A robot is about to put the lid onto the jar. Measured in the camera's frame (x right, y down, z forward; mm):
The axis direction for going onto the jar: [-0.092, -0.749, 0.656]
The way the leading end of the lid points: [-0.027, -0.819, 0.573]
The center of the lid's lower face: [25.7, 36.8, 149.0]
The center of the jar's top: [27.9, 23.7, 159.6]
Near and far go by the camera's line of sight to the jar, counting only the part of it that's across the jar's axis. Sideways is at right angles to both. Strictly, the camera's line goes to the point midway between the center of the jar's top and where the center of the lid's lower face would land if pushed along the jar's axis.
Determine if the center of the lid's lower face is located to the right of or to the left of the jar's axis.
Left
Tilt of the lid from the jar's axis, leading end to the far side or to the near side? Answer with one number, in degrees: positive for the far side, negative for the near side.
-5
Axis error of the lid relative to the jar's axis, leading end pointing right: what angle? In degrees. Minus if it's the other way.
+5
